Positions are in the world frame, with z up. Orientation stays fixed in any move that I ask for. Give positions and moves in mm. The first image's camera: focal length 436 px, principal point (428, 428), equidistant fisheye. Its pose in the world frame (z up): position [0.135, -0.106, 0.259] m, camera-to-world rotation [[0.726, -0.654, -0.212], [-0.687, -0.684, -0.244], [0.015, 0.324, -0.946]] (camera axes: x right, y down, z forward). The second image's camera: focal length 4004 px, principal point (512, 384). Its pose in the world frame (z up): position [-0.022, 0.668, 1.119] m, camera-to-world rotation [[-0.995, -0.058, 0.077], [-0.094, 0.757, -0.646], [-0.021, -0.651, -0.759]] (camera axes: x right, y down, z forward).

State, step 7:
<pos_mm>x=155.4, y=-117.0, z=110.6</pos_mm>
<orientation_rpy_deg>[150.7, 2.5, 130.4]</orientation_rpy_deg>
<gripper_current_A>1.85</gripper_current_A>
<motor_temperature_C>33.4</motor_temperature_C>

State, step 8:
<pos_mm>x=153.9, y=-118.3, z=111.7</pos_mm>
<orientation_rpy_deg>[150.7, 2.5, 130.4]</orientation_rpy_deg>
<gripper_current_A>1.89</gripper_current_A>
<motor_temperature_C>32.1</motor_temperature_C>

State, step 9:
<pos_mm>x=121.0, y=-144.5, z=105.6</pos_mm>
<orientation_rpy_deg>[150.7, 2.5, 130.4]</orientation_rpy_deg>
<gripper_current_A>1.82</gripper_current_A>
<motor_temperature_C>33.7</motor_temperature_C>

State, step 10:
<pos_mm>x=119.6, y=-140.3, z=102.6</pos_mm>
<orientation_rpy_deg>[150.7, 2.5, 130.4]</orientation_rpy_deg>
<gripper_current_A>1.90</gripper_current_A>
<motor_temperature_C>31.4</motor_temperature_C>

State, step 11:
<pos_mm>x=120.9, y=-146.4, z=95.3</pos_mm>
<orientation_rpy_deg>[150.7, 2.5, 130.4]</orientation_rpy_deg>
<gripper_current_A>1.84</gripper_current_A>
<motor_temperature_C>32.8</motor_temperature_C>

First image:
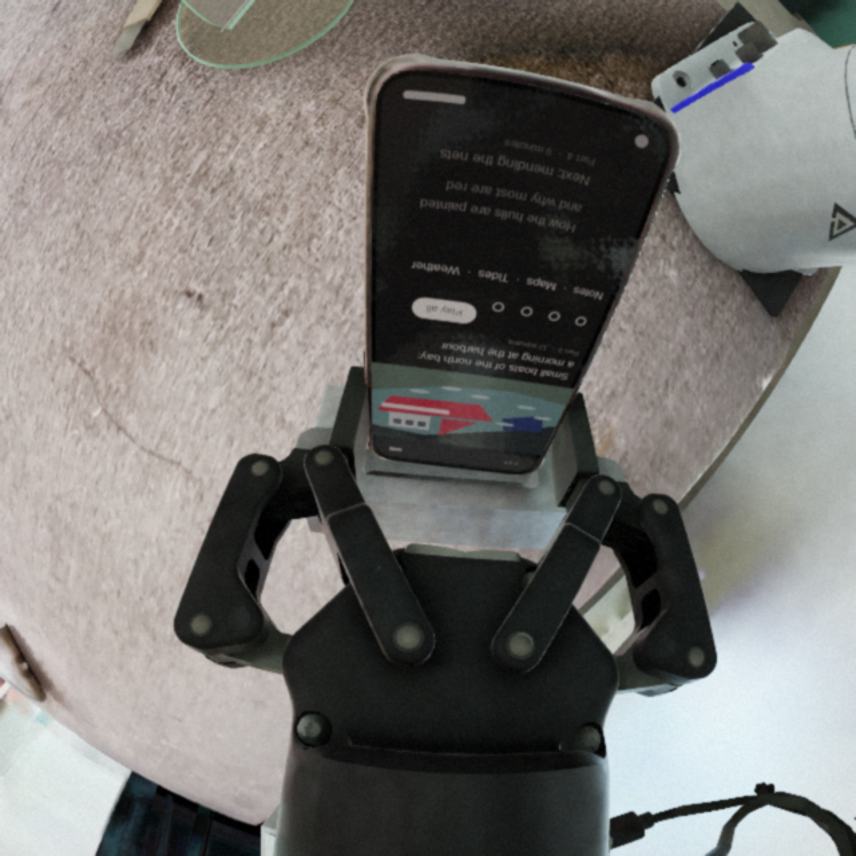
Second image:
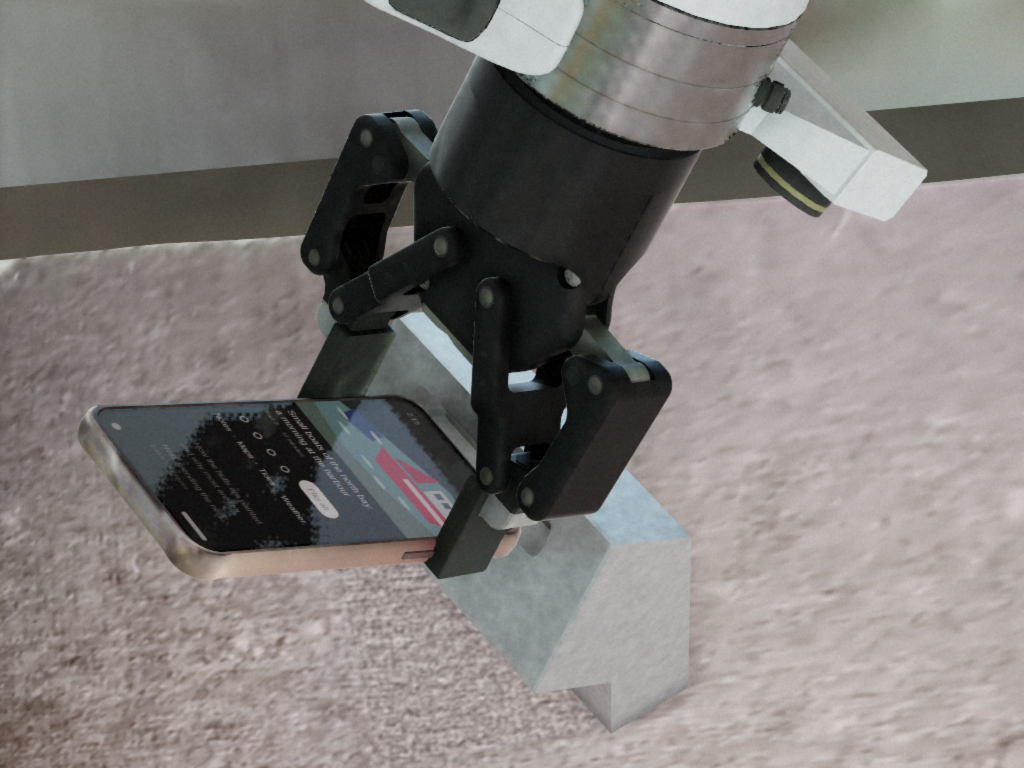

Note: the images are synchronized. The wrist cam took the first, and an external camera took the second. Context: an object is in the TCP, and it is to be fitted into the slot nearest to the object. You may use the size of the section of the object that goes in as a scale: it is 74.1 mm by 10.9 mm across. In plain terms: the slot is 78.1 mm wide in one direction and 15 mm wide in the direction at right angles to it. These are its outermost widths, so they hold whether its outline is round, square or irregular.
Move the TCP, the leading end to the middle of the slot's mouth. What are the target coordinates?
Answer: x=118.2, y=-149.1, z=93.7

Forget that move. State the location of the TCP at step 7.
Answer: x=155.4, y=-117.0, z=110.6

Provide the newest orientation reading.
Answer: [150.7, 2.5, 130.4]
